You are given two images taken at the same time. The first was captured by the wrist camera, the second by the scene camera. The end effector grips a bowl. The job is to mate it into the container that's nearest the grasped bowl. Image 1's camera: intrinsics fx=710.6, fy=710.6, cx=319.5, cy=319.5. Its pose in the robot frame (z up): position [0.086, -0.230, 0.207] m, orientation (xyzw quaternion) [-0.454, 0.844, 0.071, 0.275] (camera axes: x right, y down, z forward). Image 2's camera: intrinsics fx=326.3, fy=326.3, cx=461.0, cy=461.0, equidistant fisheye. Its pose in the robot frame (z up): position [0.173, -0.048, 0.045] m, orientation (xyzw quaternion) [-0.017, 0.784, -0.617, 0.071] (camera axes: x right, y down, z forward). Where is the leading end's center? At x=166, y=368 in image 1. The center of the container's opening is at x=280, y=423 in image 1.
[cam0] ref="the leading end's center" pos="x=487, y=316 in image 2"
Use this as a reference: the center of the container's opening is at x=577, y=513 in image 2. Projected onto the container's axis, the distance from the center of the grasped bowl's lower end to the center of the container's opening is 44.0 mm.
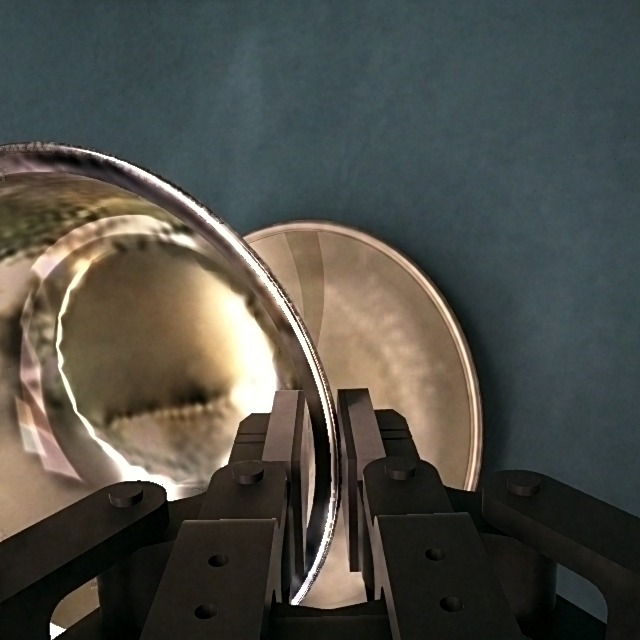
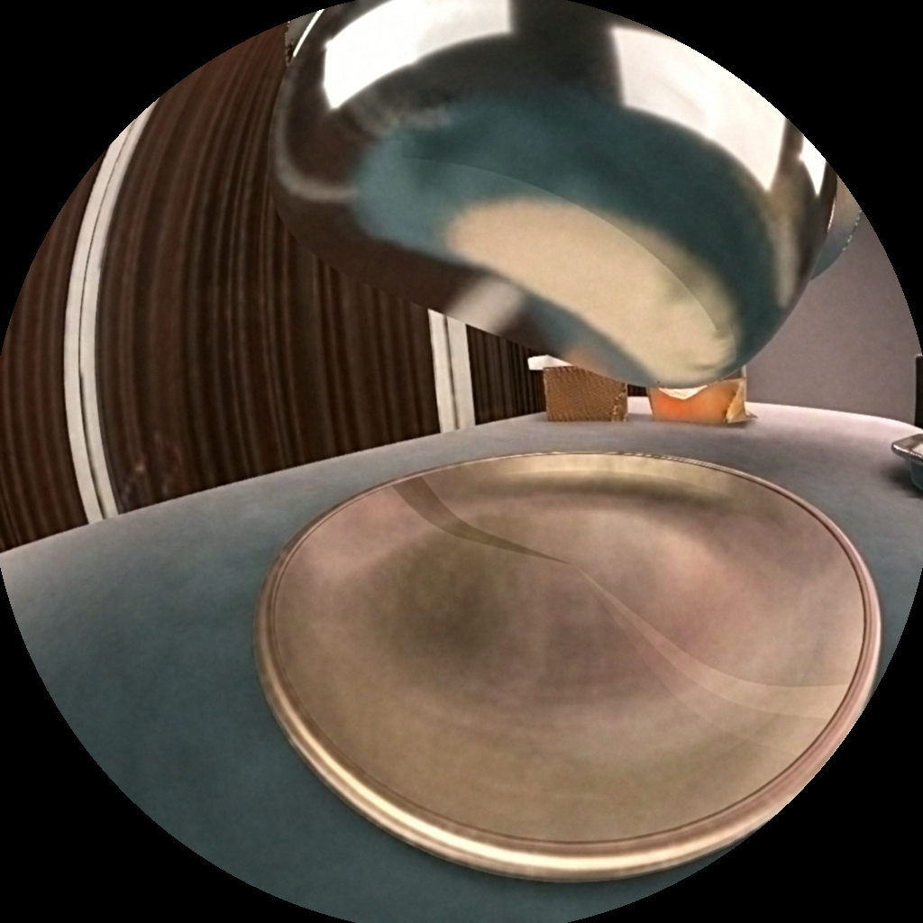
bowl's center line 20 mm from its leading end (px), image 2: x=520, y=236
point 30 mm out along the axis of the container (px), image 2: x=575, y=377
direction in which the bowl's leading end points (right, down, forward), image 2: [-0.36, 0.88, 0.31]
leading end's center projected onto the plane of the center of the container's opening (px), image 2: x=502, y=517
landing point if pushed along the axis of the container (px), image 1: x=259, y=378
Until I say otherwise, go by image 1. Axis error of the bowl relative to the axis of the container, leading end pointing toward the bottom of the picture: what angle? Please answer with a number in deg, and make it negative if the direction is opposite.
-23.3
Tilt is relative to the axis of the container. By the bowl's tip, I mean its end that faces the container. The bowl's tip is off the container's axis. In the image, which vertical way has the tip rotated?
Up
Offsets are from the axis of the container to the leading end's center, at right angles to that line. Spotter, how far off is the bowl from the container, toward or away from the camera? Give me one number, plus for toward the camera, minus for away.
-9.5 mm
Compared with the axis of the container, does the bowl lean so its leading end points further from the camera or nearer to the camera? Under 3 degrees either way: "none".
further
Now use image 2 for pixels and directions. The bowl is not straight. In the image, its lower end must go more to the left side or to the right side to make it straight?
right
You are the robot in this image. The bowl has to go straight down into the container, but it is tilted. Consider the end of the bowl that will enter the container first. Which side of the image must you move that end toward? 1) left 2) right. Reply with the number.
2
